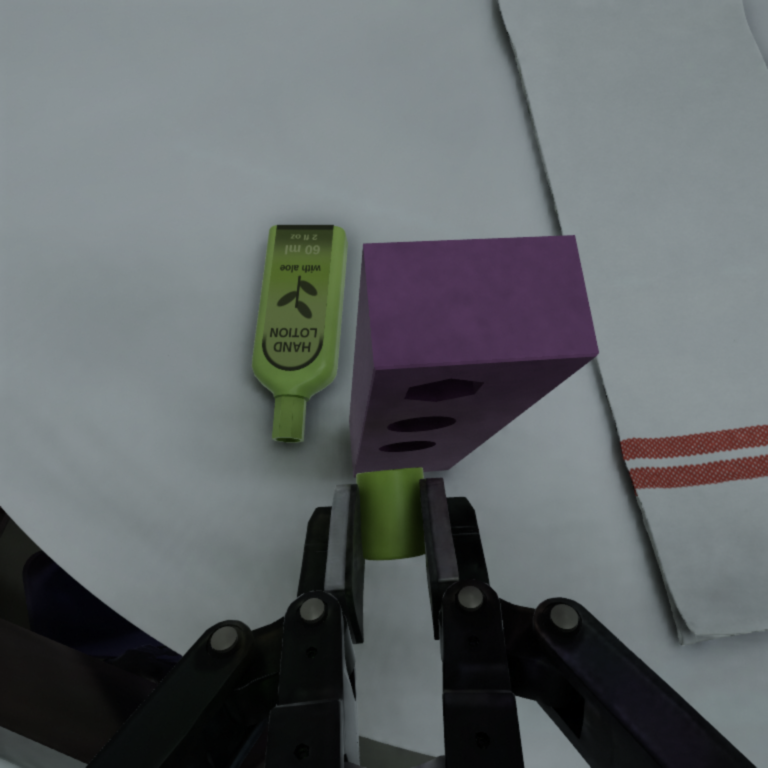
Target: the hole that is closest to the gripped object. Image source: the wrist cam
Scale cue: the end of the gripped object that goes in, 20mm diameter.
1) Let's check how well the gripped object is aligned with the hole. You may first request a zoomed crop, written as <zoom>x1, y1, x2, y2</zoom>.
<zoom>250, 350, 470, 570</zoom>
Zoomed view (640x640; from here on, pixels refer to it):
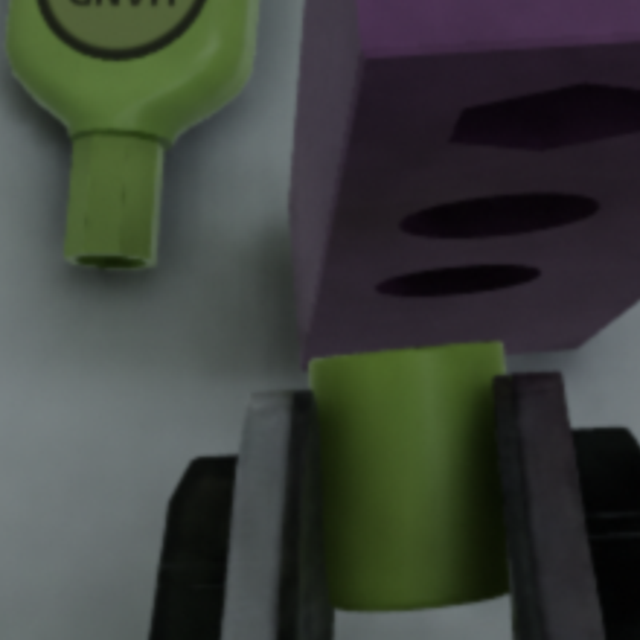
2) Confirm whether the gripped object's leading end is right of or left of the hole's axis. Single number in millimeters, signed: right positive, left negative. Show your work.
Leading end at [405, 350], hole at [499, 217]
Gap along the axis ≈ 13.0 mm
Pushed straight in, it lands at [393, 223]
Its miss has a component of 105.6 px left
Scale that way ≈ 9.71 px/mm
Offset = 105.6 / 9.71 = 10.9 mm
So: -10.9
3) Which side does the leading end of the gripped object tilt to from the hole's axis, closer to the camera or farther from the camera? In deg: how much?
6° closer
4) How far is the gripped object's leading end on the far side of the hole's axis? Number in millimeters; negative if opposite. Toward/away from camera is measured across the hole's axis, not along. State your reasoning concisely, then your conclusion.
Leading end at [405, 350], hole at [499, 217]
Gap along the axis ≈ 13.0 mm
Pushed straight in, it lands at [393, 223]
Its miss has a component of 3.9 px closer to the camera
Scale that way ≈ 1.99 px/mm
Offset = 3.9 / 1.99 = 2.0 mm
So: -2.0
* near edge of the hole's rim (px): [500, 194]
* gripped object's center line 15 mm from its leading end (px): [420, 503]
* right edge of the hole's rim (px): [600, 207]
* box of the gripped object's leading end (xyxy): [307, 339, 502, 360]
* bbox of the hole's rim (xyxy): [399, 193, 600, 238]
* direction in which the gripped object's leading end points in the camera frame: [-0.10, -0.98, 0.18]
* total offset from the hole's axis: 11.1 mm
